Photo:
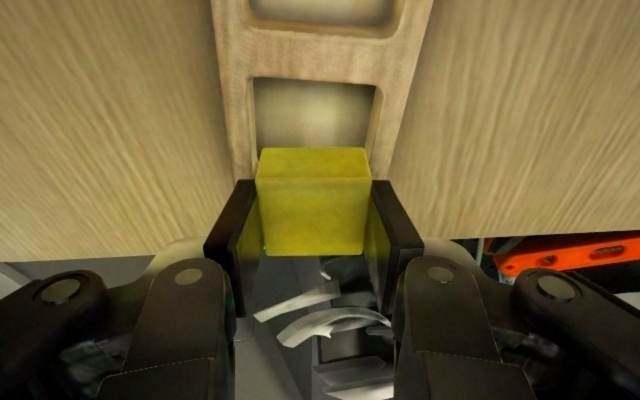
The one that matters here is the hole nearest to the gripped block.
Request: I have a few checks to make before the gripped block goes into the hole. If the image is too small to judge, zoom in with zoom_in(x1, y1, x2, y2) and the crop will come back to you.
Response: zoom_in(180, 20, 480, 320)
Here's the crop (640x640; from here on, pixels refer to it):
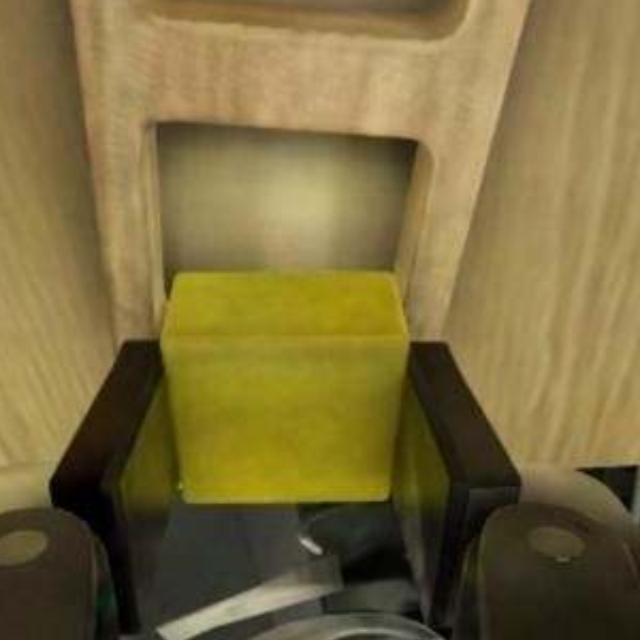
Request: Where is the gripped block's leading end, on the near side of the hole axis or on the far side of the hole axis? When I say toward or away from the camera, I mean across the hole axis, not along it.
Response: far side
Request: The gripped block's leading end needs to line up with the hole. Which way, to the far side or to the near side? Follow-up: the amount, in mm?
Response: near side, 14 mm
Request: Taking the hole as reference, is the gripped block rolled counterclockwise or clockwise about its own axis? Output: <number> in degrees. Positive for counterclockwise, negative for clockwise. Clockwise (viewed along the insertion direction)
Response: +4
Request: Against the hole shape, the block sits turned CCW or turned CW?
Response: CCW
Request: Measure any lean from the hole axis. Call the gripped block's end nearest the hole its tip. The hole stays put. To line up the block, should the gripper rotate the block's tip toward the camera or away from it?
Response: Rotate the tip 3° toward the camera.
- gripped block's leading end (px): (285, 355)
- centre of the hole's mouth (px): (283, 257)
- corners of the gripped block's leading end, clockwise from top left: (174, 269), (394, 268), (377, 426), (193, 428)
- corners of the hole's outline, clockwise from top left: (140, 117), (443, 141), (392, 363), (155, 350)
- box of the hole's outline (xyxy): [140, 117, 443, 363]
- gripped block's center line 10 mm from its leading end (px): (285, 396)
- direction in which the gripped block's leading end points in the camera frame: [-0.02, -0.63, 0.78]
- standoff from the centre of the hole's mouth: 6 mm
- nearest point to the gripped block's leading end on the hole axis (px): (283, 280)
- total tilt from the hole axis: 3°
